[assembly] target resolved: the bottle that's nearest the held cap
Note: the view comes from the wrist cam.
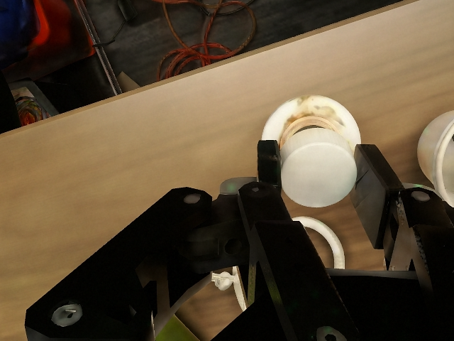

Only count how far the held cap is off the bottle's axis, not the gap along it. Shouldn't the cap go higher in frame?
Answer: Yes
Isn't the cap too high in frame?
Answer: No
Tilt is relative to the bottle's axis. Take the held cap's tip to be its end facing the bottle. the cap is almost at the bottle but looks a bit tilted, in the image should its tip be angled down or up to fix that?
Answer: its tip should be angled down.
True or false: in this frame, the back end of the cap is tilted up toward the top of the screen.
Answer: False
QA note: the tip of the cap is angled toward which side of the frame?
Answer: Left
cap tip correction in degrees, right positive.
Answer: 5
